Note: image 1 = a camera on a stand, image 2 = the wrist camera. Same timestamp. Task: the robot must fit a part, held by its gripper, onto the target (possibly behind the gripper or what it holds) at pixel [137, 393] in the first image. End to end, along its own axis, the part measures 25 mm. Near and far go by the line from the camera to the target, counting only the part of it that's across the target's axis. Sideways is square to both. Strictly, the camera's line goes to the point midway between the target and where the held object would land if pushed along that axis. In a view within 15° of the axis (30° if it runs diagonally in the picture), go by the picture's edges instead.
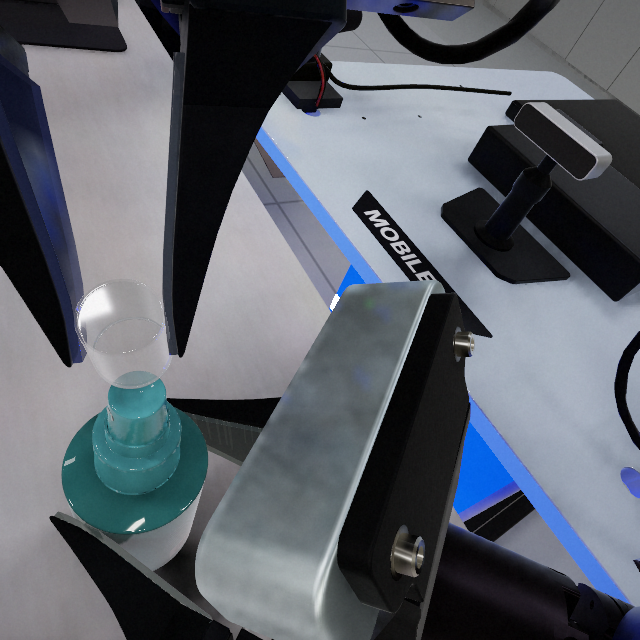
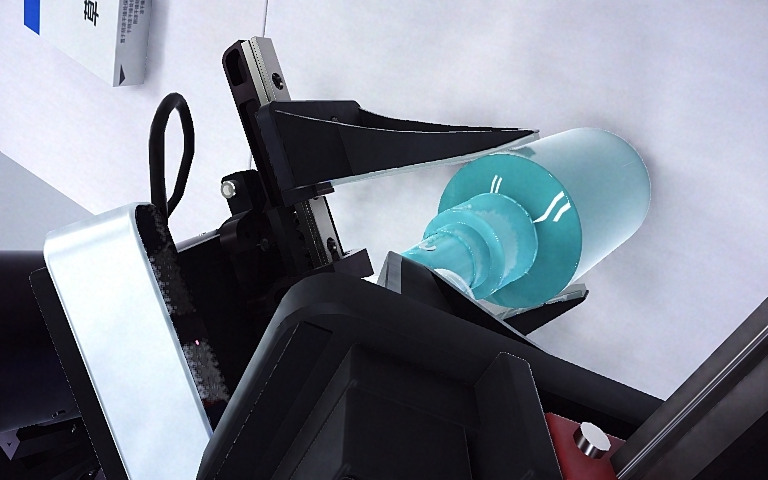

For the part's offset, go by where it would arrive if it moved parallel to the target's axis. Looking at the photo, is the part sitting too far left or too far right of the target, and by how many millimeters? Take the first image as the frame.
Too far left, 1.0 mm
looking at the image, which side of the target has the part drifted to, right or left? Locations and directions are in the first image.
left
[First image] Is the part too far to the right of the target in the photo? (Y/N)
N
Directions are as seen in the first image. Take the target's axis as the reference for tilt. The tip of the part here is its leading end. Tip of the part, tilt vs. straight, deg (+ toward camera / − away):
-14°
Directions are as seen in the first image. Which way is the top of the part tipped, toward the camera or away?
toward
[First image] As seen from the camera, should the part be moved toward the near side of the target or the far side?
near
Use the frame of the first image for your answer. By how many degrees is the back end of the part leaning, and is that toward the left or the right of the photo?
6°, toward the left.
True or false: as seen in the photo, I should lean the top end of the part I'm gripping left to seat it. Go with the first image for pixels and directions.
False
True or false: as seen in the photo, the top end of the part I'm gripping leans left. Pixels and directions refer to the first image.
True
